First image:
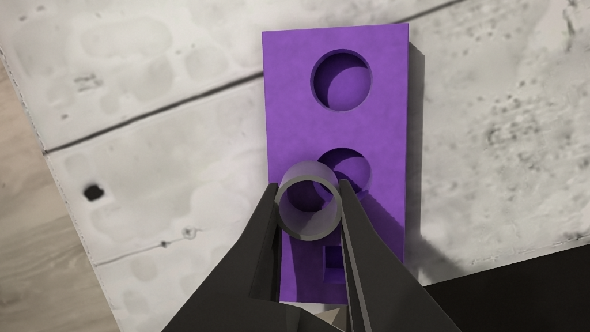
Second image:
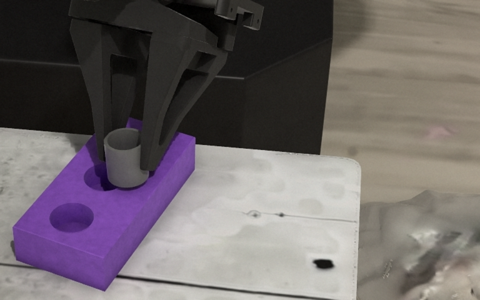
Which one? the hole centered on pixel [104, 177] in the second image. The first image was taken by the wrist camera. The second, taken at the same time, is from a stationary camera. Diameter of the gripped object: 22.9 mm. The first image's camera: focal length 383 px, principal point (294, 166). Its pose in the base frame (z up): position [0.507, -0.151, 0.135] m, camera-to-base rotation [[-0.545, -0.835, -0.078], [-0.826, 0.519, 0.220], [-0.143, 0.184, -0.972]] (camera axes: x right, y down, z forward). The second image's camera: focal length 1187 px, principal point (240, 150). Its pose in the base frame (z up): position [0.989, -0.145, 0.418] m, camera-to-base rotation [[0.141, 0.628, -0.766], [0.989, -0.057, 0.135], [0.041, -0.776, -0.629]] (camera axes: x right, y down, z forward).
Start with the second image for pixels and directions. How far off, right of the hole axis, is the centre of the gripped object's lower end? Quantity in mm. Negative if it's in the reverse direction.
13.0
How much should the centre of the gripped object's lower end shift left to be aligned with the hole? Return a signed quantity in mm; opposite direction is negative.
13.0
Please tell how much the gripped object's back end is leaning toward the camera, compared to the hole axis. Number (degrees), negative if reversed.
-4
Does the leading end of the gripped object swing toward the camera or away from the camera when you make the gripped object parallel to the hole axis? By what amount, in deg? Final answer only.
away, 4°
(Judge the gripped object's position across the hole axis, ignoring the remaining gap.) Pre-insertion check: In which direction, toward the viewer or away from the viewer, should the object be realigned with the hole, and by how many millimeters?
Away from the viewer, 2.7 mm
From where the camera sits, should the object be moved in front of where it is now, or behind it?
behind
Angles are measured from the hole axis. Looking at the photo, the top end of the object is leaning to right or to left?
left
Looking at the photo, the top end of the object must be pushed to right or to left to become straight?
right
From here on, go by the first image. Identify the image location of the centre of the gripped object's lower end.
(309, 188)
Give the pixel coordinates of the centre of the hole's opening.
(342, 177)
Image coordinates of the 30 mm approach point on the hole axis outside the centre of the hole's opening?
(339, 197)
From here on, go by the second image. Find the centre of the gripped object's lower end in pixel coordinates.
(128, 175)
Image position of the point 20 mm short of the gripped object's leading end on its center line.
(125, 145)
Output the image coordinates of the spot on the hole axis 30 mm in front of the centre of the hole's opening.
(103, 135)
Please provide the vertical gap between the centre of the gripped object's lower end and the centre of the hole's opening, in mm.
3.2 mm
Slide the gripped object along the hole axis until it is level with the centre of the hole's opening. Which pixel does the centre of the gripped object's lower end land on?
(128, 179)
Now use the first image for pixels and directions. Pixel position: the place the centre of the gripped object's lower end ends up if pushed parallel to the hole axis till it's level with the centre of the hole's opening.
(310, 187)
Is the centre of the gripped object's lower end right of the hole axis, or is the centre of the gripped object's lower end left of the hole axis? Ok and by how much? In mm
left, 12.5 mm
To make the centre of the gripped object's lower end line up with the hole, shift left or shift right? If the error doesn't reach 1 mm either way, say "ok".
right
